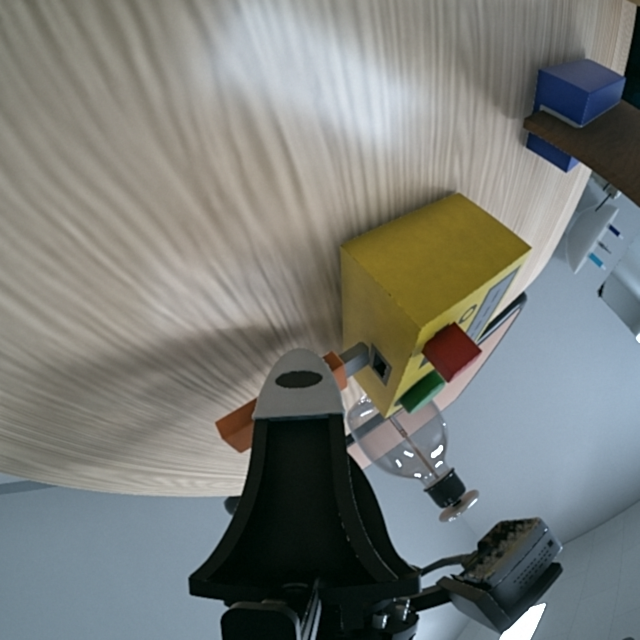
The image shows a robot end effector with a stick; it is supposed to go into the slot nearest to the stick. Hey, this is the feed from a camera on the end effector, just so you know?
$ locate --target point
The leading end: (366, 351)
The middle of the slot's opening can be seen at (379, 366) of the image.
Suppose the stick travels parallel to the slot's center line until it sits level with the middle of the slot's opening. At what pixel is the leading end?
(372, 347)

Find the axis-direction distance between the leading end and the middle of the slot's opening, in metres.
0.0033

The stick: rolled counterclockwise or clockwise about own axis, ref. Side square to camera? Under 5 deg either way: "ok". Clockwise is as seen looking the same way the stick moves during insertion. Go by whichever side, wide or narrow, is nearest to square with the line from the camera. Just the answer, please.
counterclockwise

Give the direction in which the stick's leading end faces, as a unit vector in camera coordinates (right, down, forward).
[0.83, -0.49, 0.26]

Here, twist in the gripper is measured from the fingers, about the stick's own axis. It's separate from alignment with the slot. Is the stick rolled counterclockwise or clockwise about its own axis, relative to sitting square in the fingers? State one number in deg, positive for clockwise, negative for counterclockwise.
-10.1

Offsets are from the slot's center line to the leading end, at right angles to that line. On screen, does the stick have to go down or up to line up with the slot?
Down

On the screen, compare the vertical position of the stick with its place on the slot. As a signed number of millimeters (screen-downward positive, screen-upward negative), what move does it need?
+8.7 mm

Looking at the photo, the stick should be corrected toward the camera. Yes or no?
No

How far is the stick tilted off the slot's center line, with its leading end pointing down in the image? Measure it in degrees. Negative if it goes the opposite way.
-1.5

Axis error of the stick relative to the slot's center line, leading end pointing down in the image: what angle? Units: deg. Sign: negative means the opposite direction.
-1.5

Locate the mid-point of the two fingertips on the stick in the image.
(303, 365)

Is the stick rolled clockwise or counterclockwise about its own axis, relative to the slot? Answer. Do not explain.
counterclockwise

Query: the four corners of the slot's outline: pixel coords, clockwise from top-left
(375, 352), (386, 365), (382, 378), (373, 366)
